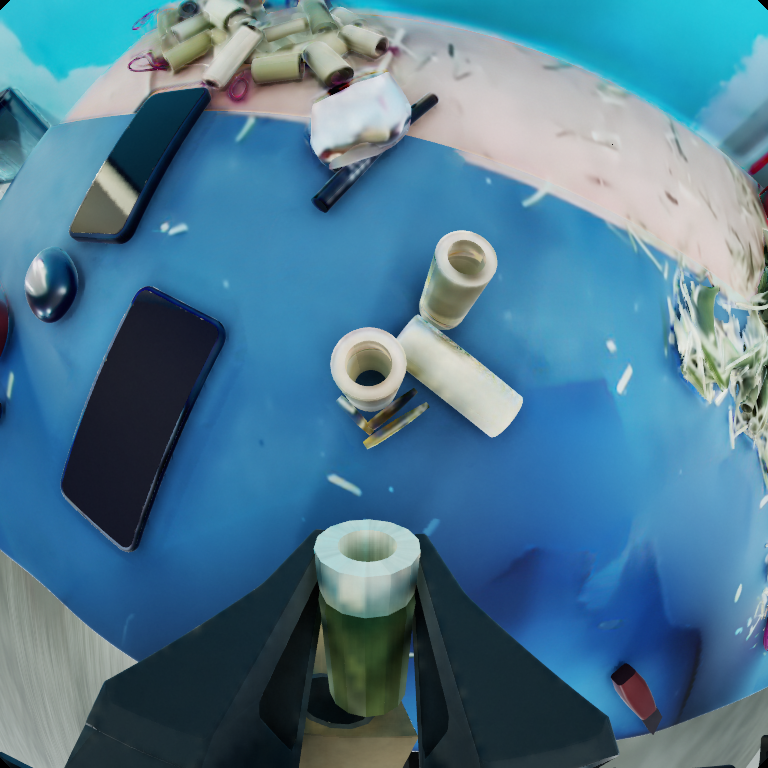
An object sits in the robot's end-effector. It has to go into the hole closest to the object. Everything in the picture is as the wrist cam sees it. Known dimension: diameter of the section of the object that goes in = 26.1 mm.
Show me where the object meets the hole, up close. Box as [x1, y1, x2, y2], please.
[230, 468, 530, 768]
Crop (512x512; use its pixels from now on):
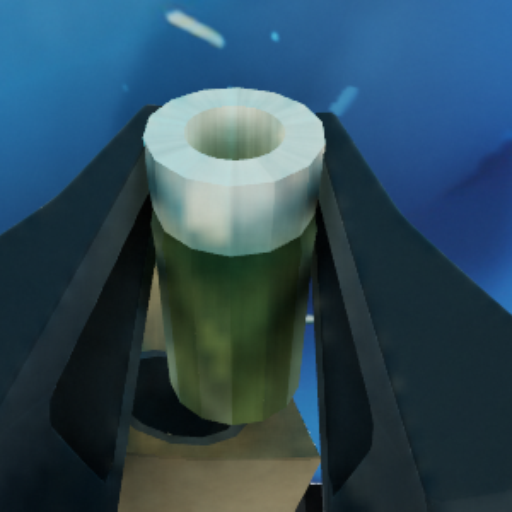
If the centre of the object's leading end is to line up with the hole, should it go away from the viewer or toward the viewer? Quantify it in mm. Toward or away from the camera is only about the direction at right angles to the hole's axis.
away, 2.5 mm
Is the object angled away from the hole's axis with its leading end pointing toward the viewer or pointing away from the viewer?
away
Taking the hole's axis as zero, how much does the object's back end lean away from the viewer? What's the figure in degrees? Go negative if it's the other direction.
-18
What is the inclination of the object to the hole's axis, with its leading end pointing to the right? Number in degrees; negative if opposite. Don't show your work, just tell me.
11
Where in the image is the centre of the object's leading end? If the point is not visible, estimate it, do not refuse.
[234, 375]
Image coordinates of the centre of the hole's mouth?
[178, 394]
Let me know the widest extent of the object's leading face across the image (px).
127 px
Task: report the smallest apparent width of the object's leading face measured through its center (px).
94 px
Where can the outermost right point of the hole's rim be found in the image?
[240, 412]
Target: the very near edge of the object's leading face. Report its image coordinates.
[224, 424]
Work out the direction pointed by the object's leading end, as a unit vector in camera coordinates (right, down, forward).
[-0.02, 0.99, 0.15]
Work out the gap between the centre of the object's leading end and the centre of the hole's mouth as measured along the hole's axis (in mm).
12.6 mm
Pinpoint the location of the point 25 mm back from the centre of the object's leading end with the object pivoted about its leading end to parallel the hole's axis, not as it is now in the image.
[266, 282]
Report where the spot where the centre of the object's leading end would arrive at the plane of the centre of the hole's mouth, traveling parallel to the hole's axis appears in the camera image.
[220, 414]
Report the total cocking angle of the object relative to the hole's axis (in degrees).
21°
